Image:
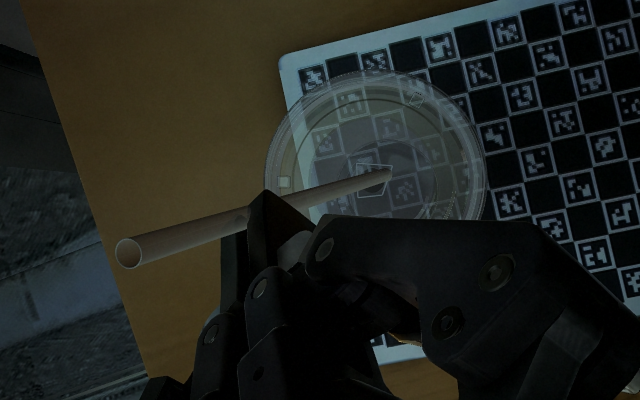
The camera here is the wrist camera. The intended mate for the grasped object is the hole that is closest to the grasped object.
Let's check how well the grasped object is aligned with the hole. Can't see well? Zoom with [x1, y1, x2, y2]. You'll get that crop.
[330, 130, 440, 240]
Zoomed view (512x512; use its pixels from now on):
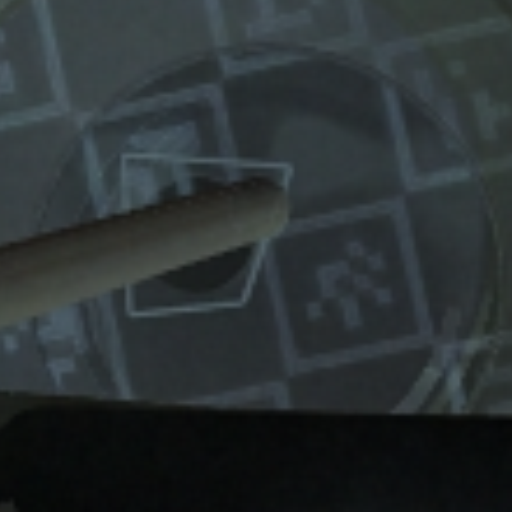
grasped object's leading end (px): (259, 207)
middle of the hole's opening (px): (197, 218)
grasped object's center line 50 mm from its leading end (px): (105, 254)
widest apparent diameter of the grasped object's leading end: 64 px
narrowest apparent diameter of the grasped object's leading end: 62 px
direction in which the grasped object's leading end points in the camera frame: [0.33, -0.11, 0.94]
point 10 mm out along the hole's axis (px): (187, 215)
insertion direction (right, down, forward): [0.16, 0.00, 0.99]

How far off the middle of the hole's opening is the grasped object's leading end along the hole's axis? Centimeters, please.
Hard to tell when looking along the axis: about 0.20 to 3.70 cm. A side view would help.
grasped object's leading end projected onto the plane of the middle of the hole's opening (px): (264, 210)
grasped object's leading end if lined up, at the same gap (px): (190, 215)
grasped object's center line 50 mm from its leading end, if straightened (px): (214, 183)

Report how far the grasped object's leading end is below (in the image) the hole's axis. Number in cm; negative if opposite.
-0.08

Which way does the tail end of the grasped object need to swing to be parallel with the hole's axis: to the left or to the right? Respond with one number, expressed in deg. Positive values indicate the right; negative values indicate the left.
10.3

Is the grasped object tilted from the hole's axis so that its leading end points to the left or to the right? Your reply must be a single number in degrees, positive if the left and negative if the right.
-10.3

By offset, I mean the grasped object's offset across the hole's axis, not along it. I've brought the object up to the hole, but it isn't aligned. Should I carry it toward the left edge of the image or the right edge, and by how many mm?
The left edge, 6.5 mm

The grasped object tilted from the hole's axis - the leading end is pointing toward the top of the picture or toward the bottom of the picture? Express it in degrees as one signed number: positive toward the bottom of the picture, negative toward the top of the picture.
-6.4
